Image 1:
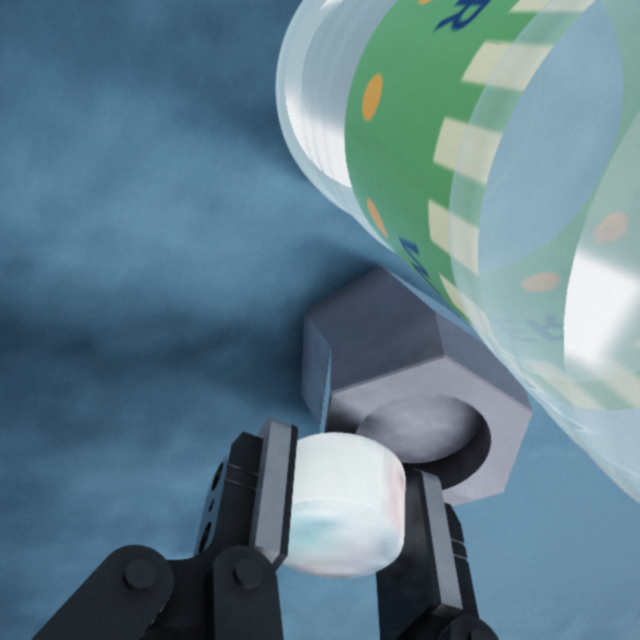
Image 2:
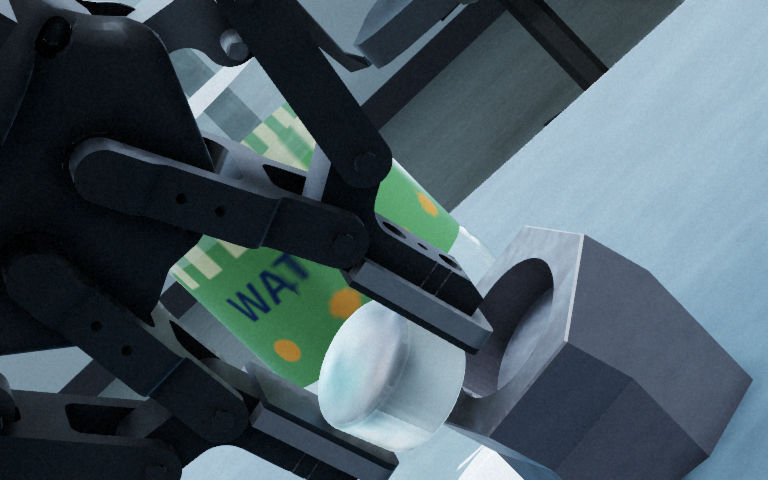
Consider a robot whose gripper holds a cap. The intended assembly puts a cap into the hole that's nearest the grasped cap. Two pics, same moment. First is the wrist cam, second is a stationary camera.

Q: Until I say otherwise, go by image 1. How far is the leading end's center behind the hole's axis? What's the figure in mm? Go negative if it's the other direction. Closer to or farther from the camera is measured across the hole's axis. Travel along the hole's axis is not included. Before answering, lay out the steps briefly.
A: Image 1: leading end at (339,472), hole at (421,446)
Image 2: leading end at (422,389), hole at (505,327)
Let g be the gap along the axis, d the offset away from image 1's camera, and s the offset to the right in image 1
s ≈ -21.0 mm
In image 1 it looks 3.8 mm out along the axis: 0.7 g + 0.71 d + 0.06 s = 3.8
In image 2 it looks 9.9 mm out along the axis: 0.9 g - 0.42 d + 0.14 s = 9.9
Solving: g = 12.0 mm, d = -4.8 mm
Final answer: -4.8
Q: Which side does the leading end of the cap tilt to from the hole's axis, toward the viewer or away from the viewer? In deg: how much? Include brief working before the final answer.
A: Leading end at (339,472)
10 mm back along its center line: (337,507)
If it were straight, that would be at (339,504)
The difference has a component of 3.5 px away from the viewer
At about 2.95 px/mm, that's 3.5 / 2.95 = 1.2 mm
Its rear end leans asin(1.2 / 10) = 7° that way, so its leading end points toward the viewer
Final answer: Toward, 7°
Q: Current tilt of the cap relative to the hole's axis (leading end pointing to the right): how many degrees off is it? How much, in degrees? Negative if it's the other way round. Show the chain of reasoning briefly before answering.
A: Leading end at (339,472)
10 mm back along its center line: (337,507)
If it were straight, that would be at (339,504)
The difference has a component of 2.7 px to the left
At about 4.3 px/mm, that's 2.7 / 4.3 = 0.6 mm
Its rear end leans asin(0.6 / 10) = 3° that way, so its leading end points to the right
Final answer: 3
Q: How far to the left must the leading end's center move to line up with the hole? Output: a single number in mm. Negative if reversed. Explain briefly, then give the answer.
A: Leading end at (339,472), hole at (421,446)
Gap along the axis ≈ 12.1 mm
Pushed straight in, it lands at (339,437)
Its miss has a component of 81.2 px to the left
Scale that way ≈ 3.86 px/mm
Offset = 81.2 / 3.86 = 21.0 mm
Final answer: -21.0
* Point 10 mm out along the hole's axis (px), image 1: (425,474)
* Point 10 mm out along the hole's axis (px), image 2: (471,308)
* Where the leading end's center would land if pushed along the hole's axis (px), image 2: (464,411)
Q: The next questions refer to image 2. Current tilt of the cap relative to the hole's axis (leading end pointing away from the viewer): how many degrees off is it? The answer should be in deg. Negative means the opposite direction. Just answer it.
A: 8
